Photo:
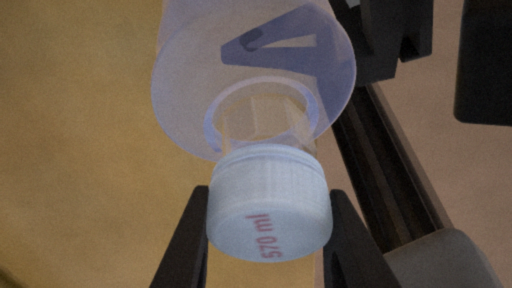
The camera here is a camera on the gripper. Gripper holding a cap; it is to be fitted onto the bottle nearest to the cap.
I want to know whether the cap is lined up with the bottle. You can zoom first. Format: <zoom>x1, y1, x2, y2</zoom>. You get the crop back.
<zoom>200, 90, 370, 260</zoom>
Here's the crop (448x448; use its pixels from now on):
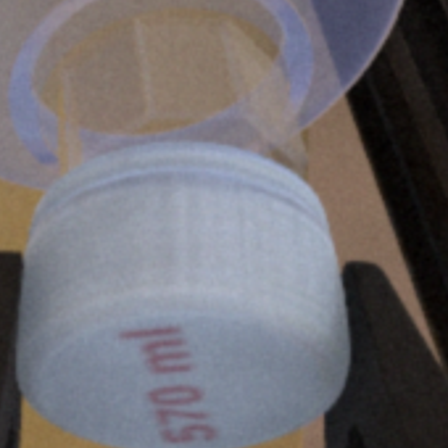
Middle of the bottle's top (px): [184, 195]
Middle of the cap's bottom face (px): [178, 234]
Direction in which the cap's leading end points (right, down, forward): [0.00, -0.76, 0.65]
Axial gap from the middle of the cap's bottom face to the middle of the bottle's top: 3.6 mm
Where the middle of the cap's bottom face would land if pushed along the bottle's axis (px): [174, 208]
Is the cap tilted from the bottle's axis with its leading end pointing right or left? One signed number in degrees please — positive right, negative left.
7
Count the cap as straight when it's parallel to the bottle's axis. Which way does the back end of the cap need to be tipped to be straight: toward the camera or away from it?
The back end needs to be tipped toward the camera.
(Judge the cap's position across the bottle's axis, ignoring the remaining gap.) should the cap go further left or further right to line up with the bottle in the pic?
further right
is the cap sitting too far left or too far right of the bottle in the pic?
too far left
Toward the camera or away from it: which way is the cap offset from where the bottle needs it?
Away
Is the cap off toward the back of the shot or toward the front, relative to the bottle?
Toward the back
